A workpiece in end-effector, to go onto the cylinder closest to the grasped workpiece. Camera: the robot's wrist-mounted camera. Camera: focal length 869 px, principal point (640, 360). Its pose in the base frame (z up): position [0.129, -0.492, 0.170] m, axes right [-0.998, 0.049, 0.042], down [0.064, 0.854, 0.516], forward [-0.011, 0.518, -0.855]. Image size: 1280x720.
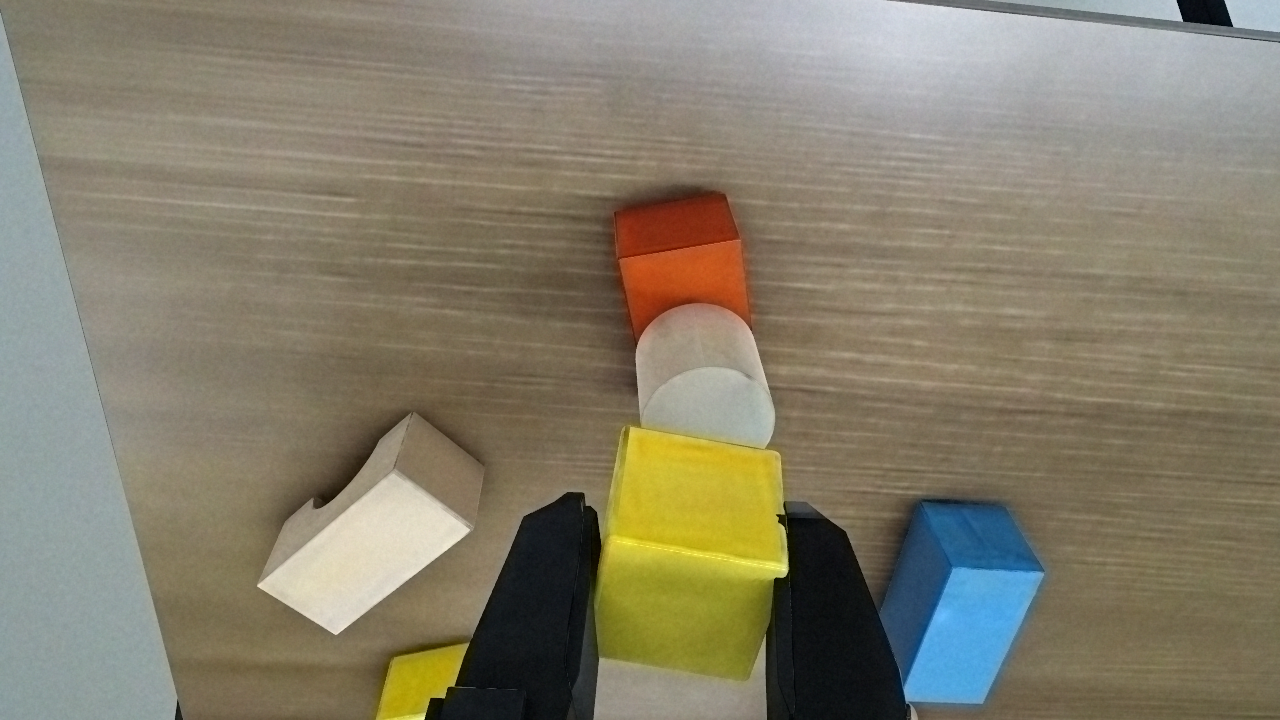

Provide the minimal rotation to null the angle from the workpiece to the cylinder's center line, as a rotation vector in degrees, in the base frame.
[2, -7, 0]

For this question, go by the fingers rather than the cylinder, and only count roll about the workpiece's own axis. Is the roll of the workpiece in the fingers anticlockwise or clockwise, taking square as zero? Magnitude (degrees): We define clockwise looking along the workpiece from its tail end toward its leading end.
clockwise, 11 degrees

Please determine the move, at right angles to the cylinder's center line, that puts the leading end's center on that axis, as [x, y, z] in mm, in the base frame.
[-7.0, 3.2, 0.0]

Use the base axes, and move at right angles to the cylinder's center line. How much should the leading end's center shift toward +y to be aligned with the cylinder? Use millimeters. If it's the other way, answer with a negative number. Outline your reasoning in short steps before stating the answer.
Move to the right ≈ 6.6 mm, along [-0.99, -0.11, 0.00]
Move further from the camera ≈ 3.9 mm, along [-0.11, 0.99, 0.00]
y: 6.6 × -0.11 + 3.9 × 0.99 = 3.1 mm
Answer: 3.1

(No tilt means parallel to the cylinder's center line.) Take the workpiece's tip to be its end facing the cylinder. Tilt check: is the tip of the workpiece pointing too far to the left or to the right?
right

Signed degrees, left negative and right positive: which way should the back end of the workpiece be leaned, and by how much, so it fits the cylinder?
+7°

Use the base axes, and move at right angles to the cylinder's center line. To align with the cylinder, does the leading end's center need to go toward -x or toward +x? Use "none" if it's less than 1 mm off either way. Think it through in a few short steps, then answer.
Move to the right ≈ 6.6 mm, along [-0.99, -0.11, 0.00]
Move further from the camera ≈ 3.9 mm, along [-0.11, 0.99, 0.00]
x: 6.6 × -0.99 + 3.9 × -0.11 = -7.0 mm
Answer: -x

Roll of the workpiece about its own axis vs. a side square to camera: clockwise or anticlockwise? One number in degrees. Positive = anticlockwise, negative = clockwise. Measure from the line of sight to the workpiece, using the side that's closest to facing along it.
-9

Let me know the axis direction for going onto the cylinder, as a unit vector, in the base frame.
[0.00, 0.00, -1.00]

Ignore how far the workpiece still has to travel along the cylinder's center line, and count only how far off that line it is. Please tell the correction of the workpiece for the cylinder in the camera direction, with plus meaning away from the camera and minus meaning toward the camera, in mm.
+3.9 mm

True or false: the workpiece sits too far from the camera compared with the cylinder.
False

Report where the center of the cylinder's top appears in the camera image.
(708, 425)

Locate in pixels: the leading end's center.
(687, 495)

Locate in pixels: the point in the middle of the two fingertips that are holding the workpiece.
(685, 528)

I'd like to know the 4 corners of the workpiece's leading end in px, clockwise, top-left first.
(623, 422), (781, 450), (745, 561), (601, 536)

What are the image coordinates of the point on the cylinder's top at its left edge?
(641, 435)

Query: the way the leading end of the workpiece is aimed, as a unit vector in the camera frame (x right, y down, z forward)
[0.08, -0.54, 0.84]

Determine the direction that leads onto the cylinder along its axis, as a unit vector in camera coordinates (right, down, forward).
[-0.04, -0.52, 0.86]

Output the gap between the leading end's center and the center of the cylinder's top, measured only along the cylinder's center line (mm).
26.7 mm

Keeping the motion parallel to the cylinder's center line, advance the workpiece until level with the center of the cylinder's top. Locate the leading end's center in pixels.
(676, 415)

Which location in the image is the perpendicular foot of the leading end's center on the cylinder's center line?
(723, 505)
